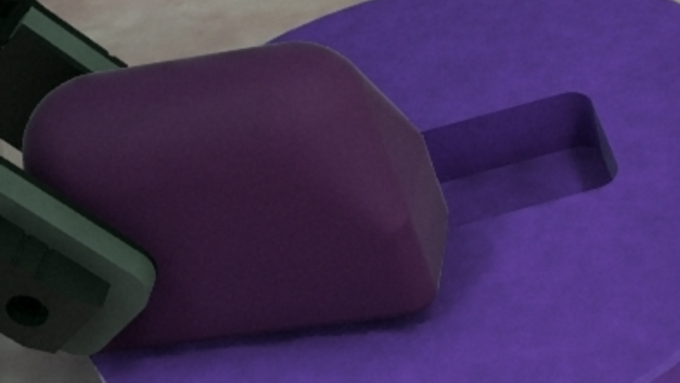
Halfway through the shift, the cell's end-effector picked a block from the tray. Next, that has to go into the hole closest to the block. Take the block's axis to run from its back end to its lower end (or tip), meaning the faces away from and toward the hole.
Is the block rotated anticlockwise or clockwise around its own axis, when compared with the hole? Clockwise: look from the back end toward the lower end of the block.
clockwise
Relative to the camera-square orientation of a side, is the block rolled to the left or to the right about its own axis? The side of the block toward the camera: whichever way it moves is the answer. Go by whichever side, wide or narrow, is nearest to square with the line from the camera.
left
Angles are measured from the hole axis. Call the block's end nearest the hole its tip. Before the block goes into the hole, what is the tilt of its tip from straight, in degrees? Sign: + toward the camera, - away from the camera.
+2°
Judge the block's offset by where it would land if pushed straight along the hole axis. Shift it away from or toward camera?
Away
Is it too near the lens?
Yes
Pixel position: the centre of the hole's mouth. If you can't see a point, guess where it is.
x=425, y=180
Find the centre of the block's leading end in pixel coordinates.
x=261, y=280
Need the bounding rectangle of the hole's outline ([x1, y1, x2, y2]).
[243, 86, 623, 282]
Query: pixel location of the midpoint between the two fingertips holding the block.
x=116, y=221
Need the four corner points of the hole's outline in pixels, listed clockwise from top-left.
x=243, y=180, x=586, y=86, x=623, y=181, x=252, y=282
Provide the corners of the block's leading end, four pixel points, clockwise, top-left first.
x=108, y=250, x=453, y=201, x=435, y=314, x=64, y=360
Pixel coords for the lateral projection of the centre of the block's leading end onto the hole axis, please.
x=423, y=171
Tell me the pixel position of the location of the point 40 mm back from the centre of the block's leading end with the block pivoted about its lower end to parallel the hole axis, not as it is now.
x=186, y=91
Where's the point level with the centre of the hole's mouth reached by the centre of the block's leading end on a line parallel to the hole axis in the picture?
x=264, y=289
